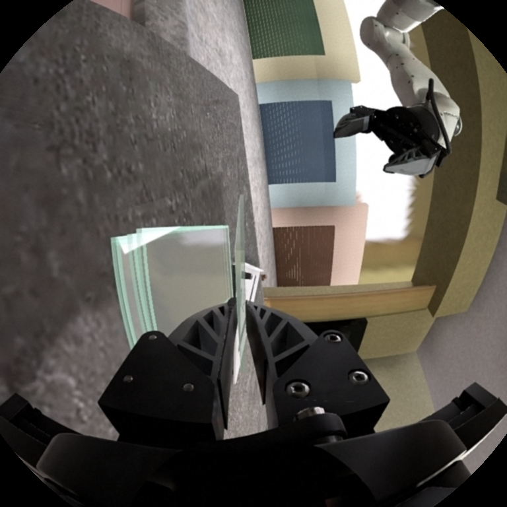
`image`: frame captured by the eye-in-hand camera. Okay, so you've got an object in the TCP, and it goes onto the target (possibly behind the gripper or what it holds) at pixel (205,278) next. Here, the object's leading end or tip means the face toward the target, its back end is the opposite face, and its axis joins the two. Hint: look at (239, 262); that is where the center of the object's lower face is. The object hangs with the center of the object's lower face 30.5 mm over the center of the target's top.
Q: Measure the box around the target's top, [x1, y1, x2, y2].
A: [138, 225, 233, 377]
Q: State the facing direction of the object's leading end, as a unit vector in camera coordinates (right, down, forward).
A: [-1.00, 0.01, -0.05]
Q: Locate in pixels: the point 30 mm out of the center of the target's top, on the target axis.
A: (239, 278)
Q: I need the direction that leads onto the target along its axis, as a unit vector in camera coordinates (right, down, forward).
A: [-0.98, 0.03, 0.19]
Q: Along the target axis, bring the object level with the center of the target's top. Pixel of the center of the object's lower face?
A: (204, 262)
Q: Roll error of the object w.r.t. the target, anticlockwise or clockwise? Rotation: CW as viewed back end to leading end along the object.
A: anticlockwise
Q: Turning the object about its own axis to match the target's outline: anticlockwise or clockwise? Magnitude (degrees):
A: 17° clockwise
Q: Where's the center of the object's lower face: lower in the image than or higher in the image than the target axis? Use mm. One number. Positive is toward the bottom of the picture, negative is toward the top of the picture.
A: -13.1
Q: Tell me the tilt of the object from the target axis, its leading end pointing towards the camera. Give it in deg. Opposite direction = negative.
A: 13
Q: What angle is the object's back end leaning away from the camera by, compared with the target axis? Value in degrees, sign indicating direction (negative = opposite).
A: 13
